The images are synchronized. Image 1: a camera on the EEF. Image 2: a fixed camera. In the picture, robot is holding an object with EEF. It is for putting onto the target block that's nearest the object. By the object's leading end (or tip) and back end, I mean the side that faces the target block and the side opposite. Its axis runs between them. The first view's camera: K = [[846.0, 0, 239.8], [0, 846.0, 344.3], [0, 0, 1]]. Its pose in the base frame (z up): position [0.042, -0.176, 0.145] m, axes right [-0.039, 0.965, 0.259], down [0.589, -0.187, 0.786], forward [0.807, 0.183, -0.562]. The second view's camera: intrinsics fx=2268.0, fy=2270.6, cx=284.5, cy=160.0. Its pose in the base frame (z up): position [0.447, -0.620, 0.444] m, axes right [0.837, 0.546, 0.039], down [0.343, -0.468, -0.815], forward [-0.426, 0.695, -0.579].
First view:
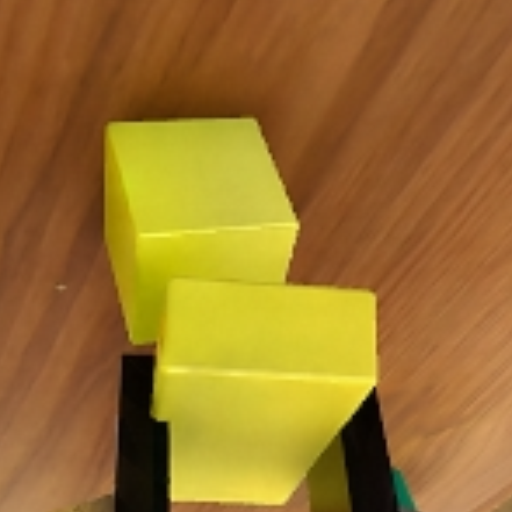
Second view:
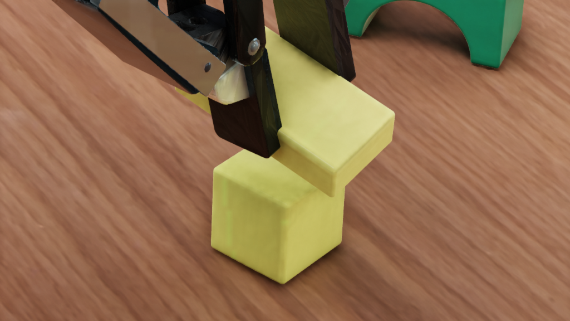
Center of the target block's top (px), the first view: (212, 289)
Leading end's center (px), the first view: (239, 369)
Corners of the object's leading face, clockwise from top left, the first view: (167, 271), (376, 287), (286, 434), (143, 427)
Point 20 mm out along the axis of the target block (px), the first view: (241, 380)
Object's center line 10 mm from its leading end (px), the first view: (239, 425)
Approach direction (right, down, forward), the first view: [-0.26, -0.79, 0.56]
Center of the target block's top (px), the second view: (280, 165)
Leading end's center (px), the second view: (282, 115)
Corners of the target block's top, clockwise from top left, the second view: (211, 166), (273, 126), (349, 165), (287, 207)
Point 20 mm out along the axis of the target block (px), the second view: (282, 110)
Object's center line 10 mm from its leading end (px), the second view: (284, 94)
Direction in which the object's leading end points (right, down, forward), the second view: [-0.06, 0.60, 0.80]
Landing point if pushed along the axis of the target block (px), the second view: (280, 165)
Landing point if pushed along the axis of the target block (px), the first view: (213, 289)
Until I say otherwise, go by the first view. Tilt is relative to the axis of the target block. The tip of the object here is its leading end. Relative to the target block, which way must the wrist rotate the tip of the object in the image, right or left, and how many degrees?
Left, 16 degrees
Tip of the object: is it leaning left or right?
Right.
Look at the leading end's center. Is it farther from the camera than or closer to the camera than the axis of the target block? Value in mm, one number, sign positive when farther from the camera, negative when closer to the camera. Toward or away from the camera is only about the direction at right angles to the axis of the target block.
0
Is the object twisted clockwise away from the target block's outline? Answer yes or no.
No
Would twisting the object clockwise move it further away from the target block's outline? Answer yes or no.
No
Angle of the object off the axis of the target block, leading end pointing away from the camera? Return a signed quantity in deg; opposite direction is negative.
-7
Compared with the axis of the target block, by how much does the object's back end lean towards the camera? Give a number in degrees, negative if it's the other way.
-7
